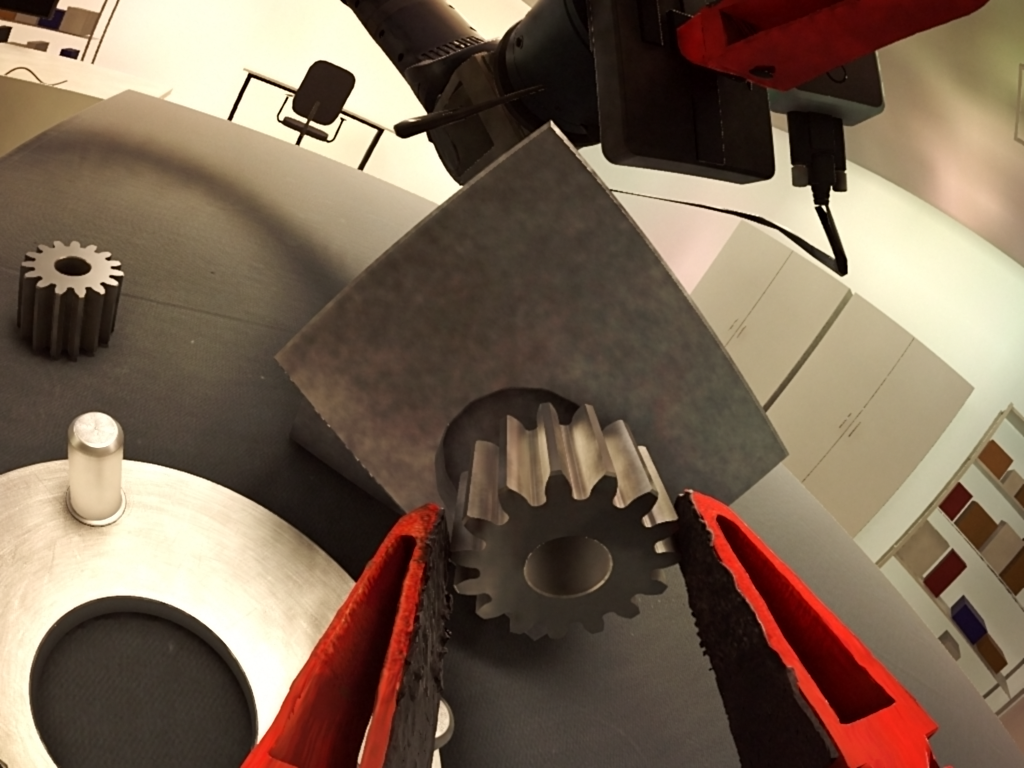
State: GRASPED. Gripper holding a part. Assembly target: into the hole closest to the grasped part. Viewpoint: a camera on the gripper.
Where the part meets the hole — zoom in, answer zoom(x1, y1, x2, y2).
zoom(360, 310, 770, 720)
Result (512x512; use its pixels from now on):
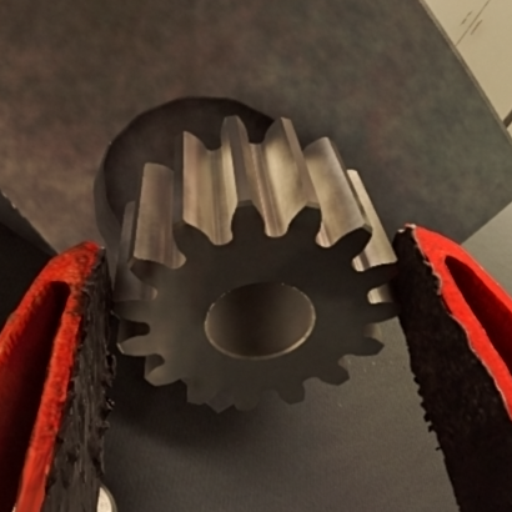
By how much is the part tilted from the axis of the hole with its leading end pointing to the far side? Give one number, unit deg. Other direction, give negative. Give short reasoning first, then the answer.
Leading end at x=245, y=222
20 mm back along its center line: x=256, y=298
If it were straight, that would be at x=257, y=274
The difference has a component of 25.3 px to the far side
At about 5.81 px/mm, that's 25.3 / 5.81 = 4.4 mm
Its back end leans asin(4.4 / 20) = 13° that way, so its leading end points to the near side
So: -13
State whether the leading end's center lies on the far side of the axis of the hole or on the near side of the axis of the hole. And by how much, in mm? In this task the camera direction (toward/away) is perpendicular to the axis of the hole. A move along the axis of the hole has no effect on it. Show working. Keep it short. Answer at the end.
Leading end at x=245, y=222, hole at x=202, y=203
Gap along the axis ≈ 13.2 mm
Pushed straight in, it lands at x=240, y=196
Its miss has a component of 1.2 px to the near side
Scale that way ≈ 4.73 px/mm
Offset = 1.2 / 4.73 = 0.3 mm
So: 0.3 mm to the near side
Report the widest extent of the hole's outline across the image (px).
217
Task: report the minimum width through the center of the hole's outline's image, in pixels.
201
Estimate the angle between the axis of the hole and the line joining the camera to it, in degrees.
21
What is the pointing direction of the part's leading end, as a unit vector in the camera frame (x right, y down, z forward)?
[-0.01, -0.39, 0.92]
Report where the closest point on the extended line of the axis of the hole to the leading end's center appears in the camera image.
x=203, y=229
